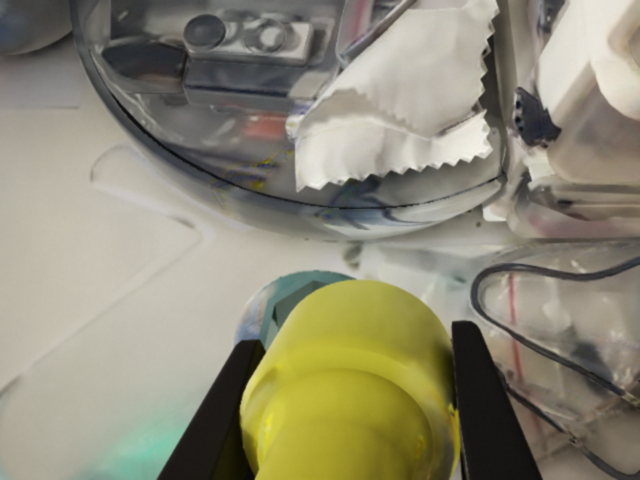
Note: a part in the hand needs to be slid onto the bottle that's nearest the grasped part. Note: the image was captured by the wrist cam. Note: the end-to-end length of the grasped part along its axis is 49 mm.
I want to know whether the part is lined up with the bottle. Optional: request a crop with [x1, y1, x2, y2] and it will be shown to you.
[180, 120, 540, 480]
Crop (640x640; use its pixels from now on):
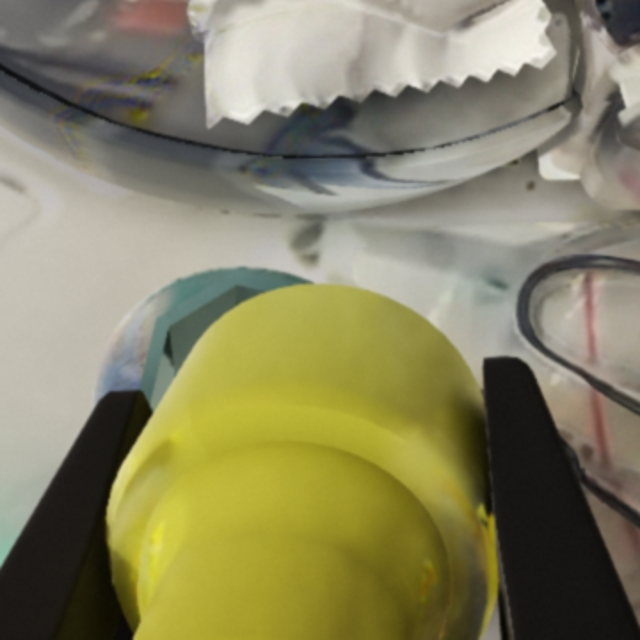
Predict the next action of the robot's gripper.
Swing the part's back end 11° right and 32° up in the image, pivoting on its leading end. Shift the part 6 mm left and 6 mm up in the image. Then push it straight on.
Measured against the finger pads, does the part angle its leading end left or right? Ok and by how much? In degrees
Right, 1°
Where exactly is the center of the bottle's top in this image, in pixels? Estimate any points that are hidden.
(256, 386)
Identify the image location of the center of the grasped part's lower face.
(329, 435)
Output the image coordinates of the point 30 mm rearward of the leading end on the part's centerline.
(283, 616)
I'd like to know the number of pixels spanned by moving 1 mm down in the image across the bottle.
10.2
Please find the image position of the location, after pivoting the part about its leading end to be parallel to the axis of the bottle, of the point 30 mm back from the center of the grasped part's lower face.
(370, 361)
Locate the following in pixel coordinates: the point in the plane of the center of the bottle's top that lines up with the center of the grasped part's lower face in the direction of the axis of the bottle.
(321, 450)
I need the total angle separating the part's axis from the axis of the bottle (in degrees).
34°
